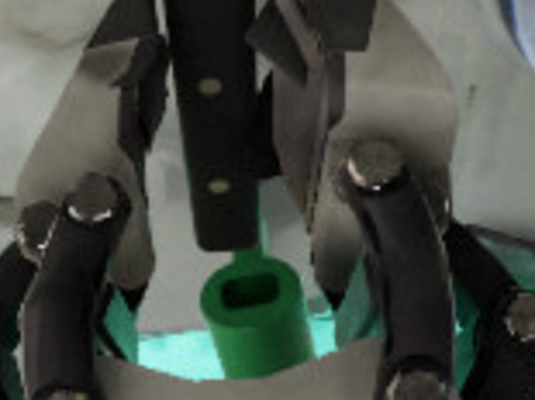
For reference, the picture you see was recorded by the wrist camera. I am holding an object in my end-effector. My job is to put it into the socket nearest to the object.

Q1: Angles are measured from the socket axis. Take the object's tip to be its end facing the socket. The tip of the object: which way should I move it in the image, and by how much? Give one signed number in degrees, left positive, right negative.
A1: -6°
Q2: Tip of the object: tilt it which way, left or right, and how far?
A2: 6° to the right
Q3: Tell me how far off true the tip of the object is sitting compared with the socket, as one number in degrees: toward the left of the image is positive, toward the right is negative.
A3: 6°
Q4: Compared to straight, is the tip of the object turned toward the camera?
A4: No
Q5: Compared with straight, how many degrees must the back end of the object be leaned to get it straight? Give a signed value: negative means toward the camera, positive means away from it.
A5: +17°
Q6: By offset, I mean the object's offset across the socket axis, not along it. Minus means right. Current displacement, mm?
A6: 2 mm
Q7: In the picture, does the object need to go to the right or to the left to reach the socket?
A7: It needs to go to the right.
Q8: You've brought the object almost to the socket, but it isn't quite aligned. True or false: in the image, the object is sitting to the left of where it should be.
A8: True
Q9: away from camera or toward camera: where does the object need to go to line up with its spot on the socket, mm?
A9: away from camera, 8 mm
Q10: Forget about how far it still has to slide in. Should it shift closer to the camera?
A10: No
